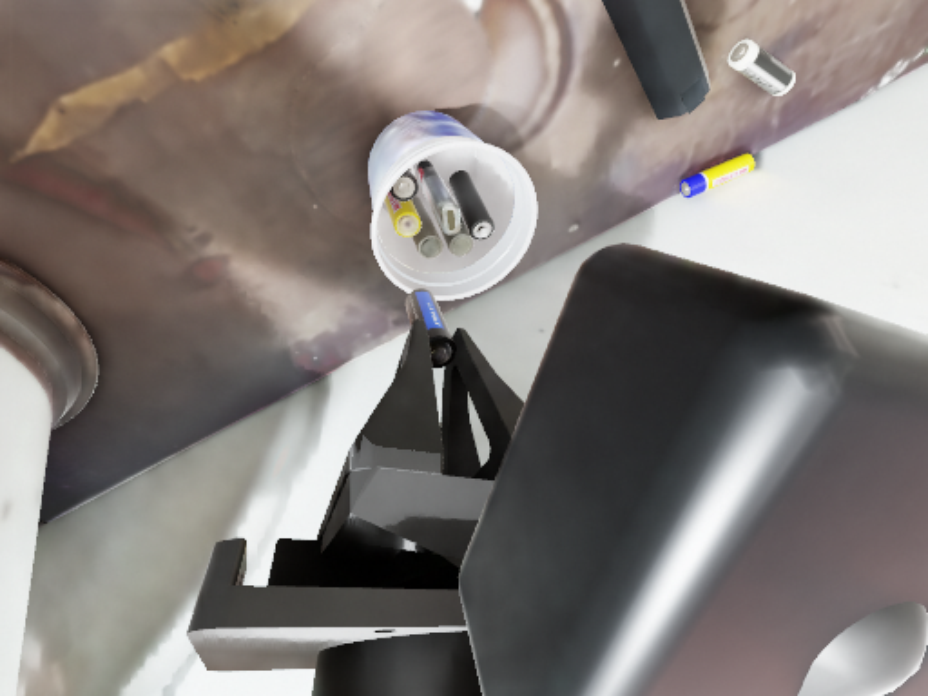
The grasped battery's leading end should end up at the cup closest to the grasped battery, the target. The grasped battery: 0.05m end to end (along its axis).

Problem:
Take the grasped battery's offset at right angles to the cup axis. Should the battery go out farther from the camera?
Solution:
No

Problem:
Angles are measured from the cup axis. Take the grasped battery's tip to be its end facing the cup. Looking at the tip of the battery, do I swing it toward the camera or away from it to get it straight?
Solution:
Toward

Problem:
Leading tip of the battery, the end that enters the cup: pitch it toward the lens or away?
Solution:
Toward the lens

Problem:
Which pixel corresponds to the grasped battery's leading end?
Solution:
(420, 302)

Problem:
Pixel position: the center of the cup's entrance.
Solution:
(457, 231)

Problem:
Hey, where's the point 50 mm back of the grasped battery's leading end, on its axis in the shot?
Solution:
(438, 354)

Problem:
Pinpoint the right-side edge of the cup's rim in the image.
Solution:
(532, 198)

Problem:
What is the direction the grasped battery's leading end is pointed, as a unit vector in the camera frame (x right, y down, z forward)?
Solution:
[-0.22, -0.48, 0.85]

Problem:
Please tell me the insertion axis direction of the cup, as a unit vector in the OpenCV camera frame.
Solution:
[-0.28, -0.68, 0.68]

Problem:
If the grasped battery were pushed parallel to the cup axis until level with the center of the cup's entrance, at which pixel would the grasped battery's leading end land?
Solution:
(411, 277)

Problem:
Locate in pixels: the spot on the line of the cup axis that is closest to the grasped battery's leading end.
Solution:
(470, 254)

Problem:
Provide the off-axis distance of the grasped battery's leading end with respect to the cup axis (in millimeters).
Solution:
32 mm
